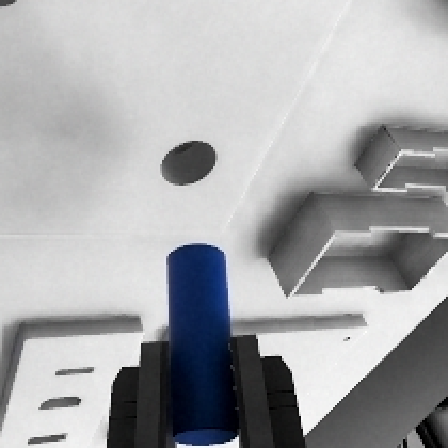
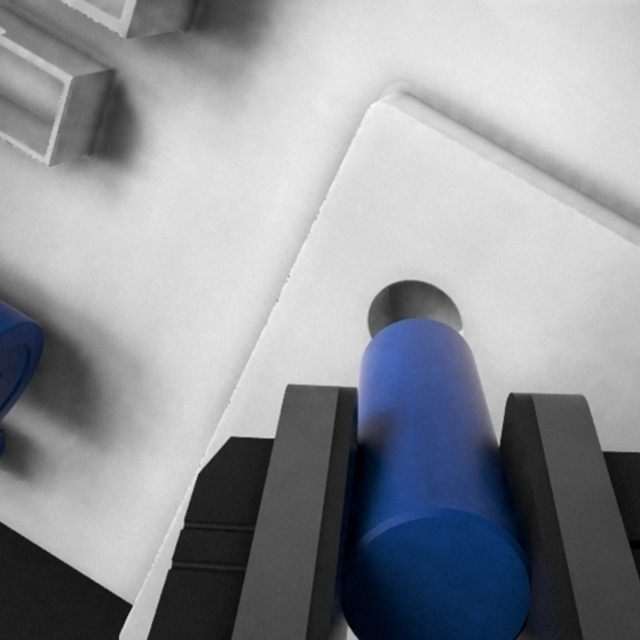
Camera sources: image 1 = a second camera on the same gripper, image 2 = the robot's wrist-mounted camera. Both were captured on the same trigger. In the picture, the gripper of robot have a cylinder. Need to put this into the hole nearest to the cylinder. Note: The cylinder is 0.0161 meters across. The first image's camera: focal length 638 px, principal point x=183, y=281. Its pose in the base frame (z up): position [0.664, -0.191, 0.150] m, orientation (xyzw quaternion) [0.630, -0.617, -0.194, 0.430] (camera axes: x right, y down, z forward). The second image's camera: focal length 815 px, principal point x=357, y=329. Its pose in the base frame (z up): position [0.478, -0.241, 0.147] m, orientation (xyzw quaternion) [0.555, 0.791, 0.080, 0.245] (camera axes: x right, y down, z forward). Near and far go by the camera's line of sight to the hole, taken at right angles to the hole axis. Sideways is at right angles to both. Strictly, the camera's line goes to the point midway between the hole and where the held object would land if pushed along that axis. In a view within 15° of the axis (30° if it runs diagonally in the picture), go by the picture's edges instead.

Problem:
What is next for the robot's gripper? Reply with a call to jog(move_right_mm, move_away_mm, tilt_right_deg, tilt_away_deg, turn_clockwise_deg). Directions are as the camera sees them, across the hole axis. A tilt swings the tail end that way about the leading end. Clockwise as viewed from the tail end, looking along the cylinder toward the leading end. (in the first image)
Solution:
jog(8.0, -5.0, 16, -3, 0)
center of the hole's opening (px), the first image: x=188, y=164
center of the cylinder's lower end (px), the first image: x=196, y=257
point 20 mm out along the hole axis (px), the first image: x=210, y=214
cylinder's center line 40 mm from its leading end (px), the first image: x=203, y=400
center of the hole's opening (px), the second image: x=414, y=326
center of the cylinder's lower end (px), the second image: x=417, y=372
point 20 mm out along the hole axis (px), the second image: x=383, y=377
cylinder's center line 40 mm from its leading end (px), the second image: x=431, y=533
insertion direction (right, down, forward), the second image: [0.30, -0.40, 0.87]
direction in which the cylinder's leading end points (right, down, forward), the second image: [0.04, -0.32, 0.95]
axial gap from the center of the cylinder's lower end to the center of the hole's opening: 28.2 mm
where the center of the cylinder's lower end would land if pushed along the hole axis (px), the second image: x=456, y=297
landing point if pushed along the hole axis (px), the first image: x=167, y=185
